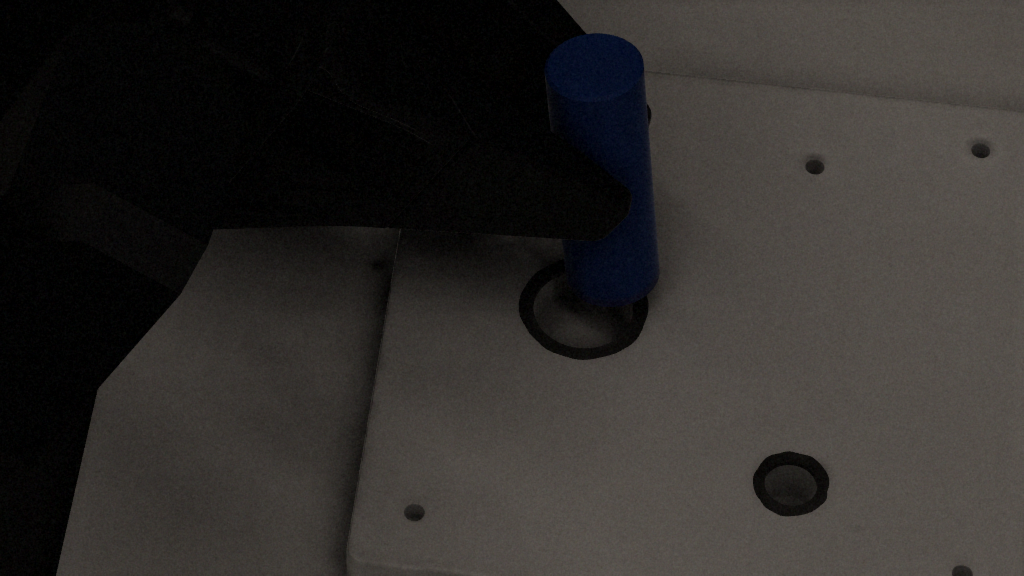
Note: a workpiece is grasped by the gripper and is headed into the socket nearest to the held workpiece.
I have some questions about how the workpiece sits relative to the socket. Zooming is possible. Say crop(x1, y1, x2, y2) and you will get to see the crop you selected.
crop(390, 20, 840, 470)
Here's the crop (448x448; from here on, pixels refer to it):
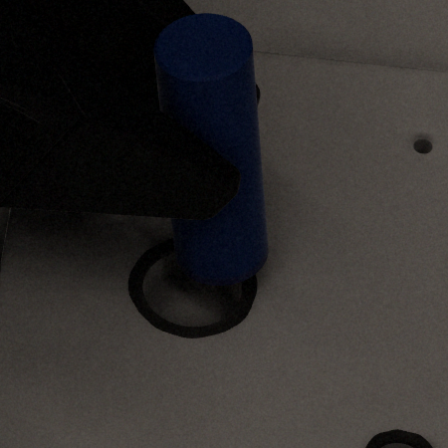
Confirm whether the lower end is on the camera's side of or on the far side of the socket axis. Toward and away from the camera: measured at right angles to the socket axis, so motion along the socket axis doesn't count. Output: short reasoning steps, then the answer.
Lower end at x=221, y=253, socket at x=192, y=286
Gap along the axis ≈ 2.5 mm
Pushed straight in, it lands at x=221, y=262
Its miss has a component of 26.8 px away from the camera
Scale that way ≈ 4.59 px/mm
Offset = 26.8 / 4.59 = 5.8 mm
=> far side
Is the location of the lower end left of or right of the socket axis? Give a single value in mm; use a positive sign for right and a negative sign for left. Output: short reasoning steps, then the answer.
Lower end at x=221, y=253, socket at x=192, y=286
Gap along the axis ≈ 2.5 mm
Pushed straight in, it lands at x=221, y=262
Its miss has a component of 26.5 px right
Scale that way ≈ 5.79 px/mm
Offset = 26.5 / 5.79 = 4.6 mm
=> 4.6
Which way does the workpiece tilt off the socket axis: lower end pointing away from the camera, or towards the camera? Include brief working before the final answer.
If it were straight, the workpiece would be seen about 38° from end-on
It's seen about 44° from end-on
Its back end leans 44 - 38 = 6° away from the camera, so its lower end points towards the camera
=> towards
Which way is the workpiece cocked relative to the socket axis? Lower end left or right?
right
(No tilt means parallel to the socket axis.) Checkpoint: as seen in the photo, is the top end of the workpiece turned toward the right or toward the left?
left
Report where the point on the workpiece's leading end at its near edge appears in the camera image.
x=218, y=287
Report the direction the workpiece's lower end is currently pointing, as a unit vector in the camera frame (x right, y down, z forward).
[0.08, 0.69, 0.72]
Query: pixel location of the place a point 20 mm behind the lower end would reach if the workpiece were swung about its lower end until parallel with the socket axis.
x=228, y=180
